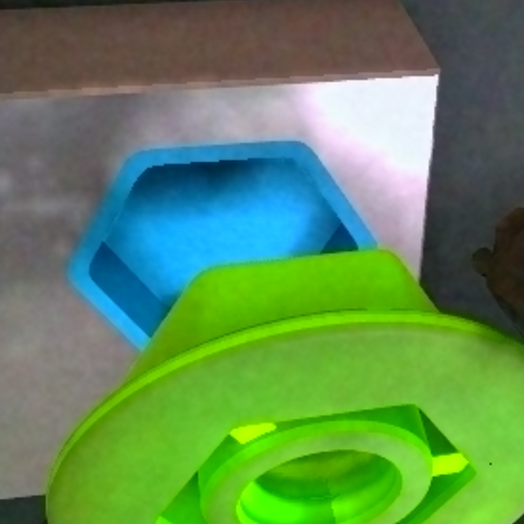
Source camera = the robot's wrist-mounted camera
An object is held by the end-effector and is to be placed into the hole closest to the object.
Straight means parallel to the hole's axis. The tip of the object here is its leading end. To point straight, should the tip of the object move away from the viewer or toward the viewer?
away
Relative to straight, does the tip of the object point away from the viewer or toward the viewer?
toward
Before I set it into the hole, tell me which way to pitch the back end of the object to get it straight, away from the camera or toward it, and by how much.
Toward the camera by 7°
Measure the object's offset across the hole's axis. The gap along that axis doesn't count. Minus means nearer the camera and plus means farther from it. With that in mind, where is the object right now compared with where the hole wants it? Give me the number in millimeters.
-5.2 mm
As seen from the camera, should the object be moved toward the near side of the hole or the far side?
far
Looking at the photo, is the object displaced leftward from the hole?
No
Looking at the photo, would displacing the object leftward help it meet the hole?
Yes
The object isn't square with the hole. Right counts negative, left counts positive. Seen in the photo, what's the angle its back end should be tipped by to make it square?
2°
